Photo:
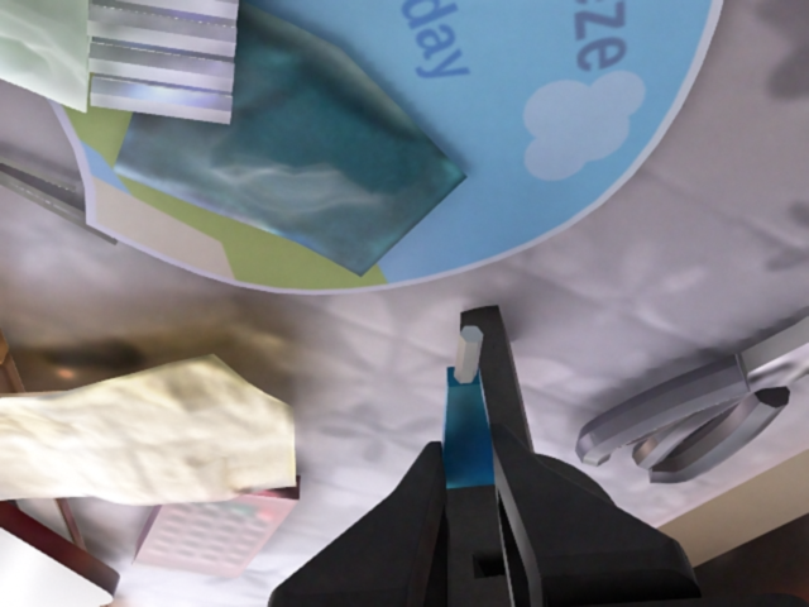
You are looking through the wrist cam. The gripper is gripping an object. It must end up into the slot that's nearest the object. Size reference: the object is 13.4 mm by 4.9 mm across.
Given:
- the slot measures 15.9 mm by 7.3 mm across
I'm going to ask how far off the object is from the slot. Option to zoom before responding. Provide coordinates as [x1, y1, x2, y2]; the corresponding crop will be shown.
[300, 317, 590, 607]
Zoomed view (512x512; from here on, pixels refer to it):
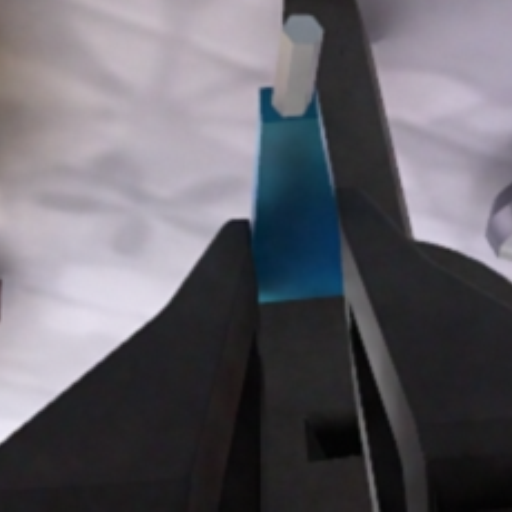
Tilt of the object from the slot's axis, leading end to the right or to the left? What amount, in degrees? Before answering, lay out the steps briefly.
Leading end at (299, 285)
50 mm back along its center line: (290, 44)
If it were straight, that would be at (196, 56)
The difference has a component of 90.5 px to the right
At about 9.39 px/mm, that's 90.5 / 9.39 = 9.6 mm
Its tail end leans asin(9.6 / 50) = 11° that way, so its leading end points to the left
So: 11° left
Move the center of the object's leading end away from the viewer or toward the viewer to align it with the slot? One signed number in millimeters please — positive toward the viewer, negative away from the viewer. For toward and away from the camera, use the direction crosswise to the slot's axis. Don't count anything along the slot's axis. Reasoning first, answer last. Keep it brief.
Leading end at (299, 285), slot at (360, 429)
Gap along the axis ≈ 27.1 mm
Pushed straight in, it lands at (340, 376)
Its miss has a component of 56.9 px away from the viewer
Scale that way ≈ 6.58 px/mm
Offset = 56.9 / 6.58 = 8.6 mm
So: 8.6
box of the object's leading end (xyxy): [247, 266, 351, 303]
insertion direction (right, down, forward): [0.28, 0.64, 0.72]
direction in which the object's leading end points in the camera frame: [0.08, 0.66, 0.74]
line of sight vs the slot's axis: 26°
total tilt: 12°
